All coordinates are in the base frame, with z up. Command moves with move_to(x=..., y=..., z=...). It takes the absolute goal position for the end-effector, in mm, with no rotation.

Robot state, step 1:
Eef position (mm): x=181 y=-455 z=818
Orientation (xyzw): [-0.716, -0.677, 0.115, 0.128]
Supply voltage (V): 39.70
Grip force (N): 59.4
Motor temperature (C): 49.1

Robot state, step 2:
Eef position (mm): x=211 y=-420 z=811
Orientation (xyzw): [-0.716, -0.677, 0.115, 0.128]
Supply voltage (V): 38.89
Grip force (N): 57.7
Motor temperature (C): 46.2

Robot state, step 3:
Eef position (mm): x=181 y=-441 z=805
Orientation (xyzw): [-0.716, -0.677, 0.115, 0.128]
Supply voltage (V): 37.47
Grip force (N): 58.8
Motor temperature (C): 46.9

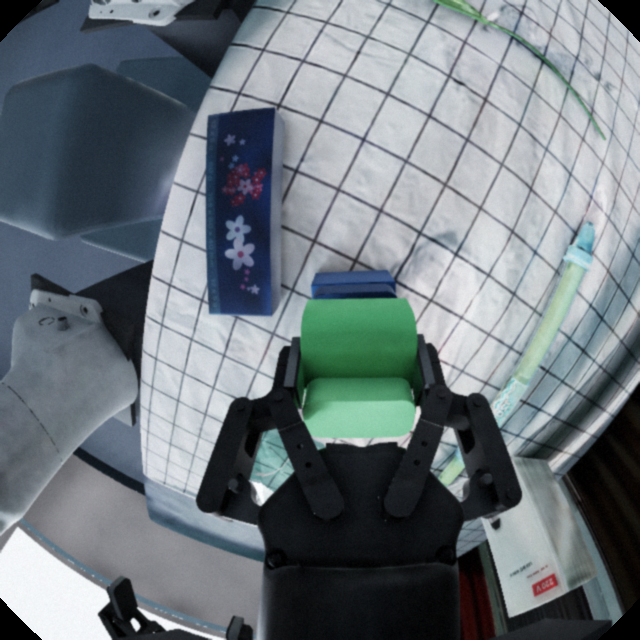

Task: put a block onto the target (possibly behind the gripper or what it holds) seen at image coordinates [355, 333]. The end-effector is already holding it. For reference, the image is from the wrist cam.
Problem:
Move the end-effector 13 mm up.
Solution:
move_to(x=181, y=-441, z=818)
